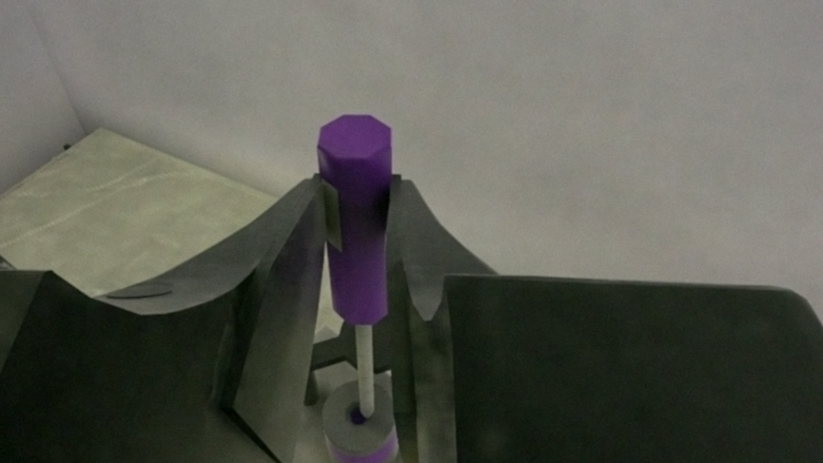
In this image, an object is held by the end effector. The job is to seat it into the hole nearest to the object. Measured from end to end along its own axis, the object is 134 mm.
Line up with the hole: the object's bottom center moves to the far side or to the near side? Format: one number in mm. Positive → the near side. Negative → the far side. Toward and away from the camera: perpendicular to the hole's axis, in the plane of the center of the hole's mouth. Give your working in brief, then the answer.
Bottom at x=367, y=414, hole at x=358, y=413
Gap along the axis ≈ 2.4 mm
Pushed straight in, it lands at x=367, y=417
Its miss has a component of 5.7 px to the near side
Scale that way ≈ 2.57 px/mm
Offset = 5.7 / 2.57 = 2.2 mm
Answer: -2.2
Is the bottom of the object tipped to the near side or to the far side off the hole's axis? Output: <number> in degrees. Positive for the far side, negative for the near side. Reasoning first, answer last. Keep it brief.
Bottom at x=367, y=414
50 mm back along its center line: x=364, y=339
If it were straight, that would be at x=355, y=334
The difference has a component of 6.1 px to the near side
At about 2.69 px/mm, that's 6.1 / 2.69 = 2.3 mm
Its back end leans asin(2.3 / 50) = 3° that way, so its bottom points to the far side
Answer: +3
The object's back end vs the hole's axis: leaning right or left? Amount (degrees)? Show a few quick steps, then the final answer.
Bottom at x=367, y=414
50 mm back along its center line: x=364, y=339
If it were straight, that would be at x=355, y=334
The difference has a component of 7.5 px right
At about 3.13 px/mm, that's 7.5 / 3.13 = 2.4 mm
Its back end leans asin(2.4 / 50) = 3° that way, so its bottom points left
Answer: Right, 3 degrees
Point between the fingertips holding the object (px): x=356, y=170
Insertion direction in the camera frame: [0.08, 0.79, 0.61]
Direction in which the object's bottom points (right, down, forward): [0.03, 0.77, 0.64]
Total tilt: 4 degrees
